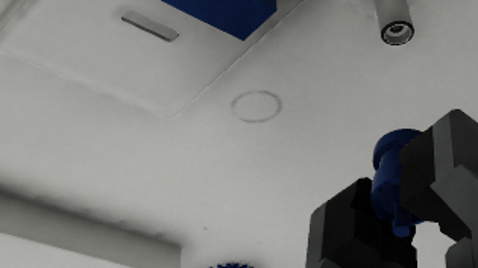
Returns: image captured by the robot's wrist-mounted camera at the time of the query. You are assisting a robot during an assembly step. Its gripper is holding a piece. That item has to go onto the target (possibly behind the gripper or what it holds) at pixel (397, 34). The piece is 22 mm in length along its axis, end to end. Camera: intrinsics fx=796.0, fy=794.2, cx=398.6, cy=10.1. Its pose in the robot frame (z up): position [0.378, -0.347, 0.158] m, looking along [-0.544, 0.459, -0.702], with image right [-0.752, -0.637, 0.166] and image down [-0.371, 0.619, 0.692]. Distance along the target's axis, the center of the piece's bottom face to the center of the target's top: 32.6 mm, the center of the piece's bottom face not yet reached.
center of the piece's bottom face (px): (407, 152)
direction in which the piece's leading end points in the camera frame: [0.04, -0.53, 0.85]
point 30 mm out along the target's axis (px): (420, 132)
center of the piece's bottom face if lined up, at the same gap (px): (422, 141)
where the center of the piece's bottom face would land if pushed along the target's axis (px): (384, 45)

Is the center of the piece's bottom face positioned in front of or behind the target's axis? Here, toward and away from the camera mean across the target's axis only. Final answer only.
behind

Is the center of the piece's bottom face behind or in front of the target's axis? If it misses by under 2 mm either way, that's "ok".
behind

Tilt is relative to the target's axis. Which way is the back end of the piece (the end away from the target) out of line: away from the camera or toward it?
Toward it

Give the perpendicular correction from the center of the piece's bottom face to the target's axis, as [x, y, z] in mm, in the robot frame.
[-0.4, -4.8, 0.0]

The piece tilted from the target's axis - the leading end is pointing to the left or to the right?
right

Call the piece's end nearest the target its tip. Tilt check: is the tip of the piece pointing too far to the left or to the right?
right

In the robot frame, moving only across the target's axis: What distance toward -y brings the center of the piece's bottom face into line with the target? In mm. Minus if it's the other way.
4.8

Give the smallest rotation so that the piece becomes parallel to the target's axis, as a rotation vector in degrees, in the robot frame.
[-2, -17, 0]

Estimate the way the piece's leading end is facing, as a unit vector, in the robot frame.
[-0.30, 0.03, -0.95]

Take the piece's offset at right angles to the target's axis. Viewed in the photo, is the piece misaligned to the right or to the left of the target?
Left

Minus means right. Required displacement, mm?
-3.8 mm
